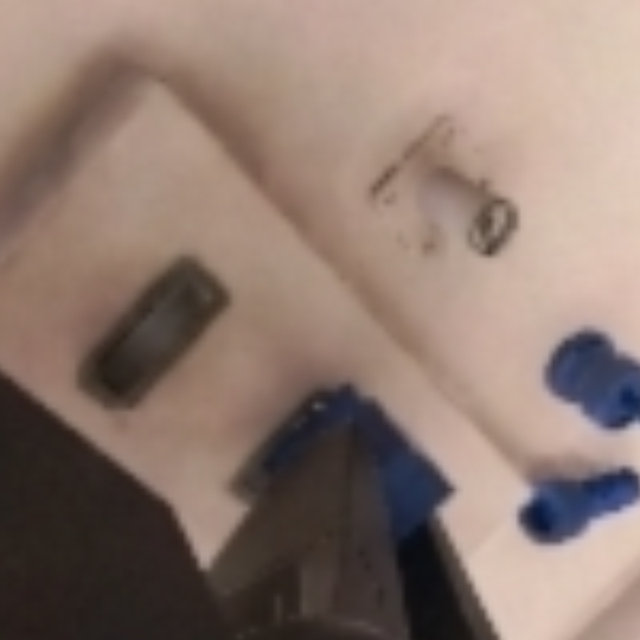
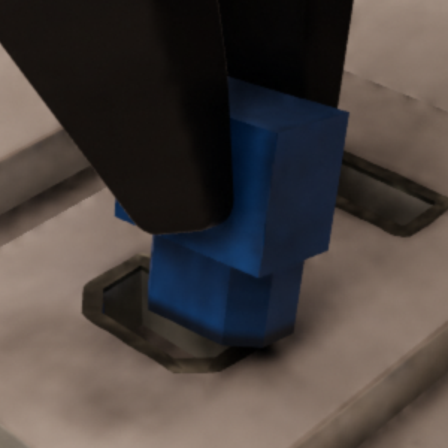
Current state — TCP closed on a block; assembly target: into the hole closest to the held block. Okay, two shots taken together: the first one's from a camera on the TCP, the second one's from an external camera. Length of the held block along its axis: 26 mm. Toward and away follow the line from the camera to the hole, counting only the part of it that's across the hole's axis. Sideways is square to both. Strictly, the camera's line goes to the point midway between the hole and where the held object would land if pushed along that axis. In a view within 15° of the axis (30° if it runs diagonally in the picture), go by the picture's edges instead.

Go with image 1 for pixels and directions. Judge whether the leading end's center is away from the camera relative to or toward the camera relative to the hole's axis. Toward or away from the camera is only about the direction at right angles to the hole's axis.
toward

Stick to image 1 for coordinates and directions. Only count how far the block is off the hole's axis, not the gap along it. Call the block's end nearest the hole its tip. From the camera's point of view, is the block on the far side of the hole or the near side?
The near side

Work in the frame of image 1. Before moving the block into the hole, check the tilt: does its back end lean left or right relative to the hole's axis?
left

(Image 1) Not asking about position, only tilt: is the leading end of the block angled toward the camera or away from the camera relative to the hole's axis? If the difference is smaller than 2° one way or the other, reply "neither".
away

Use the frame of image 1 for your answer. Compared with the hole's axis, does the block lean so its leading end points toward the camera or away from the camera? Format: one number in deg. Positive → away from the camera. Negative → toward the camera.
13
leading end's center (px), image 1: [324, 435]
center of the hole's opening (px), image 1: [296, 456]
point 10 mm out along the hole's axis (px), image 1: [327, 490]
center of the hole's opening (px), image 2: [166, 315]
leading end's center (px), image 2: [209, 316]
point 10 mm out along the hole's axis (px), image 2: [166, 246]
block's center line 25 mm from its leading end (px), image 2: [233, 101]
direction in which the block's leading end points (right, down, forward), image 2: [-0.05, 0.87, 0.49]
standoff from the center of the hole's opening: 2 mm
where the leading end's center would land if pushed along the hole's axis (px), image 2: [209, 331]
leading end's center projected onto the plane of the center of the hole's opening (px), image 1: [316, 427]
